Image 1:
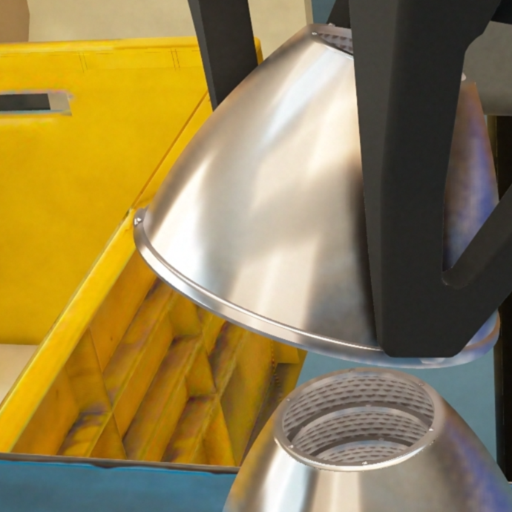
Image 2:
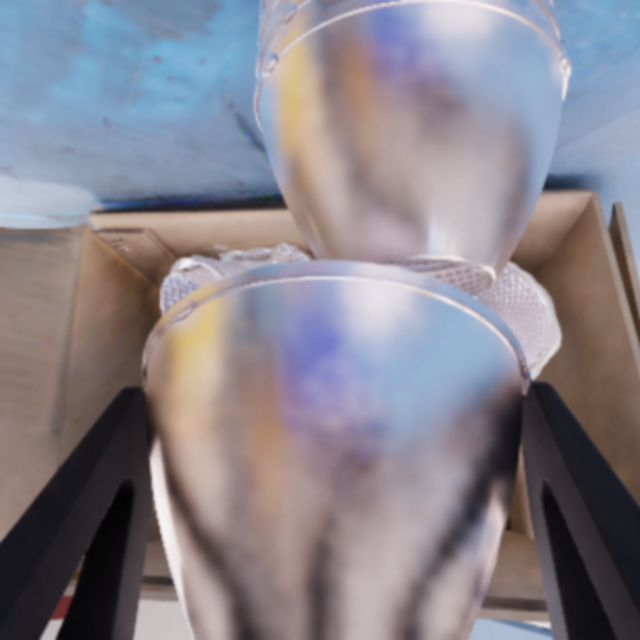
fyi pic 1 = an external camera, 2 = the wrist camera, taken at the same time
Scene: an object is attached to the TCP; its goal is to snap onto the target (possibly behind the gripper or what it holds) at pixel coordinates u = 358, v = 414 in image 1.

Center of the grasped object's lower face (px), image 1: (320, 277)
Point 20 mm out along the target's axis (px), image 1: (350, 323)
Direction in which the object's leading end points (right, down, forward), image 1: [-0.31, 0.91, 0.29]
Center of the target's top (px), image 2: (414, 286)
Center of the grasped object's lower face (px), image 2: (330, 388)
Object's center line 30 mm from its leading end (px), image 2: (327, 561)
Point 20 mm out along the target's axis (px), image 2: (420, 385)
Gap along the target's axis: 21 mm
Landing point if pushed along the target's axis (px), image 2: (331, 285)
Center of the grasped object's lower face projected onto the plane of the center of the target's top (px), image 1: (329, 368)
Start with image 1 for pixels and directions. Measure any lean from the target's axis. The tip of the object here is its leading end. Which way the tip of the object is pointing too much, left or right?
It points too much to the left.
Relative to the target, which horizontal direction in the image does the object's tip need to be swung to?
Right
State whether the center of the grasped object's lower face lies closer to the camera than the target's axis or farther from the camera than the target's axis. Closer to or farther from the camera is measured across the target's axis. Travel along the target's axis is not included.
Farther
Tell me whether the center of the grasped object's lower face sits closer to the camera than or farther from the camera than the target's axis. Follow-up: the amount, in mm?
Farther, 17 mm
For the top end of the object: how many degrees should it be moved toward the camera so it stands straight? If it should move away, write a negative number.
+8°
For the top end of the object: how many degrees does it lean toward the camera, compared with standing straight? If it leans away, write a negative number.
-8°
